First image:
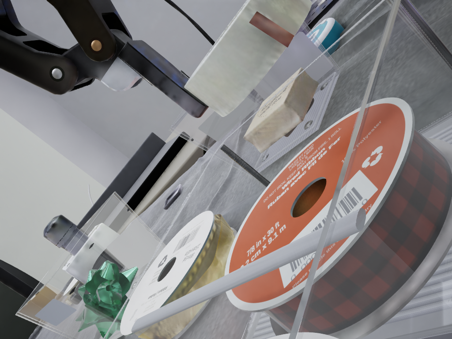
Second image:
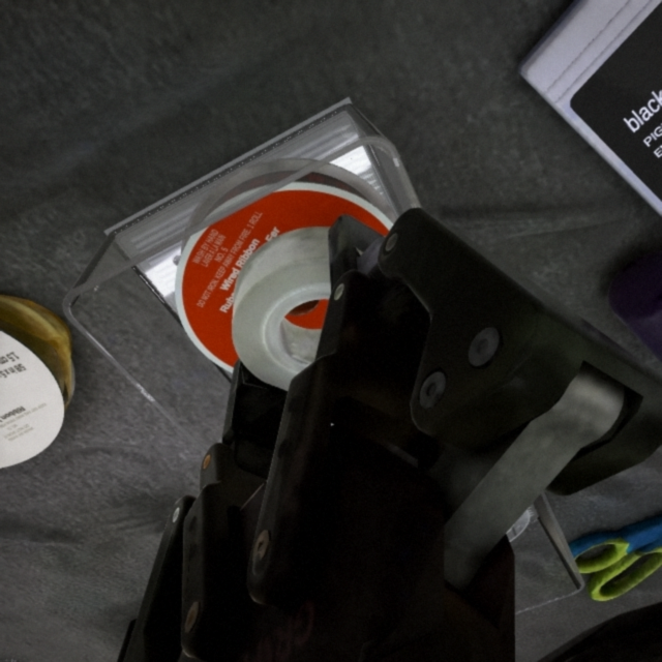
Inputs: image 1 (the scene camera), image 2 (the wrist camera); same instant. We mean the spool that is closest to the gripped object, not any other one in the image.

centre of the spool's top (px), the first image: [307, 196]
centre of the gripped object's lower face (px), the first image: [266, 60]
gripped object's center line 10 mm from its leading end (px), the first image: [245, 43]
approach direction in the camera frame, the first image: [0.76, 0.62, 0.20]
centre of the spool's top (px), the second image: [297, 296]
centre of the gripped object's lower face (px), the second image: [322, 298]
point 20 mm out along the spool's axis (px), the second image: [301, 324]
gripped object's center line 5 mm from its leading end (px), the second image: [323, 308]
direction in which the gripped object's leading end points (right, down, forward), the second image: [-0.10, -0.63, 0.77]
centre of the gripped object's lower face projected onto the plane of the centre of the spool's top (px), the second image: [310, 233]
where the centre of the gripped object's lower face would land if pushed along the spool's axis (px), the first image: [352, 137]
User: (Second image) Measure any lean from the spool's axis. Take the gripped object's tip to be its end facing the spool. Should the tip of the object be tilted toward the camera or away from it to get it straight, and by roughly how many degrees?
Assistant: Away from the camera, 2°
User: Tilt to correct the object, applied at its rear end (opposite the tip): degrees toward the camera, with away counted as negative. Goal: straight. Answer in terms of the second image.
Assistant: 2°
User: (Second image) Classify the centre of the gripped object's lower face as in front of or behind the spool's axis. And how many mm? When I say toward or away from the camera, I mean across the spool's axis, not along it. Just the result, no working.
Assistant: 28.1 mm in front
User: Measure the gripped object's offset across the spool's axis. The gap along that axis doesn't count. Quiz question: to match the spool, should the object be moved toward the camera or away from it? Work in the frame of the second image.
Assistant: Away from it
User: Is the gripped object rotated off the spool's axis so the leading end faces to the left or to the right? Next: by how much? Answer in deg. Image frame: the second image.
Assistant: 1 deg right
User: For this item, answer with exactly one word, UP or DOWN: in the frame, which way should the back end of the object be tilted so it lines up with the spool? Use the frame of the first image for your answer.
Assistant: UP
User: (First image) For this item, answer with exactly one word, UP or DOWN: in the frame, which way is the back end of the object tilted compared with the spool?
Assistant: DOWN
